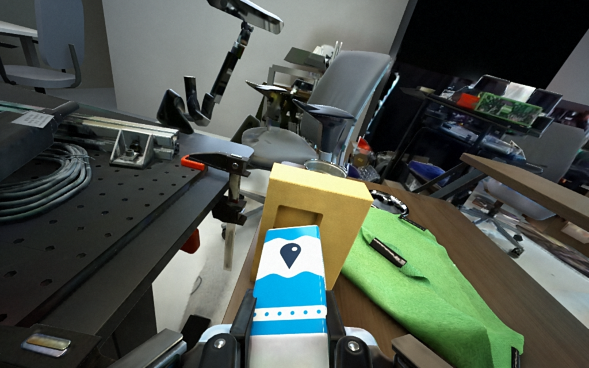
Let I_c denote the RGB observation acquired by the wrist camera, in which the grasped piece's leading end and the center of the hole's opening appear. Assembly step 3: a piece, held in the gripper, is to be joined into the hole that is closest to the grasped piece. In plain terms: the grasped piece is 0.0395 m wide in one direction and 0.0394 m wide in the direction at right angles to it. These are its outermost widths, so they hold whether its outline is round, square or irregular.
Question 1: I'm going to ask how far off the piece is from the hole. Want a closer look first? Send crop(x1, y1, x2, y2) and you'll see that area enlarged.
crop(190, 128, 430, 368)
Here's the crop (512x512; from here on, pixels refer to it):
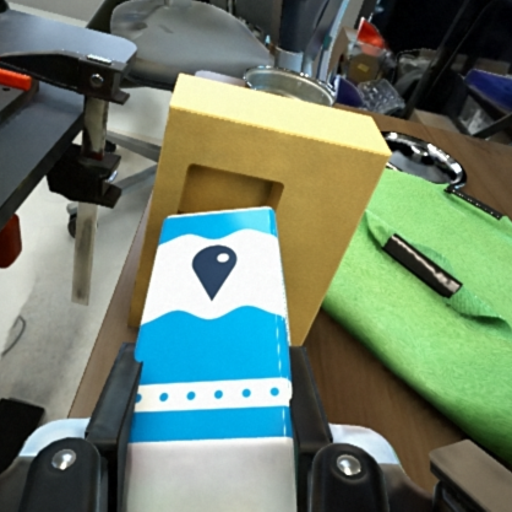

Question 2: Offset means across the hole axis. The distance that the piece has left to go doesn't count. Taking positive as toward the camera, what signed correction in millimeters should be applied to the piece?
-1.6 mm

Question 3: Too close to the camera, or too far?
Too close.

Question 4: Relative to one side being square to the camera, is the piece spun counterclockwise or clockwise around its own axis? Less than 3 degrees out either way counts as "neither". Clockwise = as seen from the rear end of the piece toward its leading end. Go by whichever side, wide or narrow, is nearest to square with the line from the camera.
Counterclockwise

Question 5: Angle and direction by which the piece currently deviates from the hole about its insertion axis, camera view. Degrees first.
22° counterclockwise

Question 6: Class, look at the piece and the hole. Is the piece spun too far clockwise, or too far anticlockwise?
anticlockwise

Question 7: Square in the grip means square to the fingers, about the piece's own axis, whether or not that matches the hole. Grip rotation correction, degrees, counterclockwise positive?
-10°

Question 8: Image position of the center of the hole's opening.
(226, 211)

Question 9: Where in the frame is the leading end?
(225, 250)

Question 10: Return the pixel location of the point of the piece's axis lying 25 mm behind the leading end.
(223, 305)

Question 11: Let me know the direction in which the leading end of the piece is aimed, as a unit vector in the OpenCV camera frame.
[0.04, -0.45, 0.89]

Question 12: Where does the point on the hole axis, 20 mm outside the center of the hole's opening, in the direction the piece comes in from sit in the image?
(224, 245)

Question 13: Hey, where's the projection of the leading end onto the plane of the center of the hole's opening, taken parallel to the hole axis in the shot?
(227, 208)
